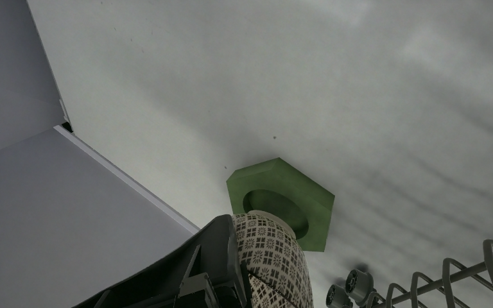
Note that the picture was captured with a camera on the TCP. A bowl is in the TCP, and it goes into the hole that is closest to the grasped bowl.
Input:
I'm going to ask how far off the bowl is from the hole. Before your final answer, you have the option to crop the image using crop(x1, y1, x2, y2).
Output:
crop(190, 130, 360, 300)
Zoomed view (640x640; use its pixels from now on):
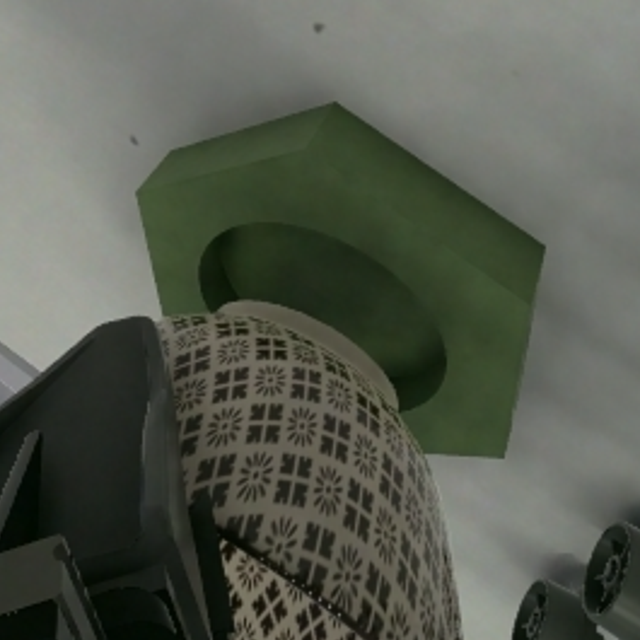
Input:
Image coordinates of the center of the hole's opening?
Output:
(313, 323)
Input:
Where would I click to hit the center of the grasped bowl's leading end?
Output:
(301, 364)
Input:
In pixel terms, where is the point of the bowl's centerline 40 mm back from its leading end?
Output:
(234, 507)
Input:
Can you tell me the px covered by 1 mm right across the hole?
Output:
3.5
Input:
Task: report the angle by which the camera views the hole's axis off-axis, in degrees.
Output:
55°
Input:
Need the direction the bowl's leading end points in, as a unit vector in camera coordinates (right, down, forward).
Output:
[0.47, -0.62, 0.63]
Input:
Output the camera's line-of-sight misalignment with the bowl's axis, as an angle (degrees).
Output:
64°
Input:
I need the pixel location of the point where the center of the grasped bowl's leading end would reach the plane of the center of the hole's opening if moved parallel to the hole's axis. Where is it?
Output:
(329, 307)
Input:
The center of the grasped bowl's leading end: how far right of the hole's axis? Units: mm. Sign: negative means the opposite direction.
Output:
2
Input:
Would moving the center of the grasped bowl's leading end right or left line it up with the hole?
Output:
Left
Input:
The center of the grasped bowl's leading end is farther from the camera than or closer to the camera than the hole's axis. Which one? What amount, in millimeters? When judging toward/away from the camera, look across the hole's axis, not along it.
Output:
Closer, 11 mm
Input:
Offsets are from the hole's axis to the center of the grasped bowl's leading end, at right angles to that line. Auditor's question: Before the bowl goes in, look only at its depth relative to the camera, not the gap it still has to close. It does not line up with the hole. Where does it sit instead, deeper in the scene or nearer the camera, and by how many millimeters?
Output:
Nearer the camera, 11 mm
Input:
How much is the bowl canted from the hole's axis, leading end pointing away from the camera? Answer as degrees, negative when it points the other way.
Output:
-6
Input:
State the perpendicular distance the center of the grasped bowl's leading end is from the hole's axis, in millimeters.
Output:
11 mm
